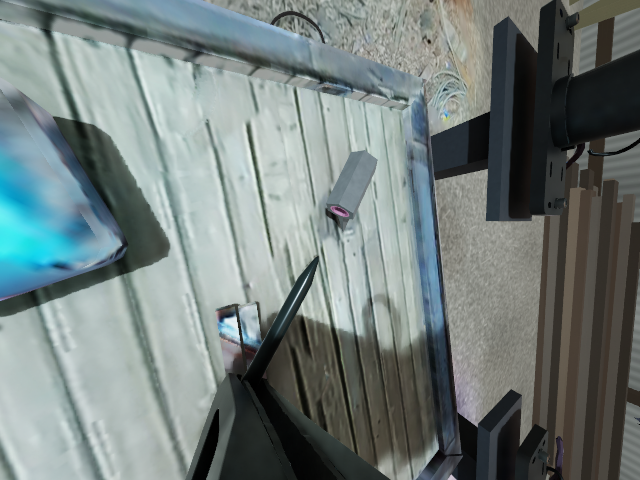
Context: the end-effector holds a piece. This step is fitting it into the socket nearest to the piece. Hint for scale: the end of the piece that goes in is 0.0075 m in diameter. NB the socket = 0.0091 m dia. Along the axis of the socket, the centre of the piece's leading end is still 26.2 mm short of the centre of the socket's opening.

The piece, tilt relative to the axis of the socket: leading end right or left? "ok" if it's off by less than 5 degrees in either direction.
ok
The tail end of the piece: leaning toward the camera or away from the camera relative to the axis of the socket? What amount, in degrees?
Away, 4 degrees
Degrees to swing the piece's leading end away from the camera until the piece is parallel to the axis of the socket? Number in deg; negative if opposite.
4
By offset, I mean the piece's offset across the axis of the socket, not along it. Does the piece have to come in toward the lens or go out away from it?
out
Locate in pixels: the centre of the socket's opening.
(339, 211)
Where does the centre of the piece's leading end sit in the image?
(318, 255)
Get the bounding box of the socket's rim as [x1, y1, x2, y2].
[331, 206, 347, 216]
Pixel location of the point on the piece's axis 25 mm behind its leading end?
(293, 301)
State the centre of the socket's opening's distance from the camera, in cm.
10.4 cm
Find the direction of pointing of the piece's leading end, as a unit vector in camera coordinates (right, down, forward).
[0.48, -0.87, 0.11]
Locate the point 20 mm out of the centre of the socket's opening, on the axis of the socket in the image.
(323, 245)
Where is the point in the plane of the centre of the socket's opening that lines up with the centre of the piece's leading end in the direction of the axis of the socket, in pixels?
(340, 209)
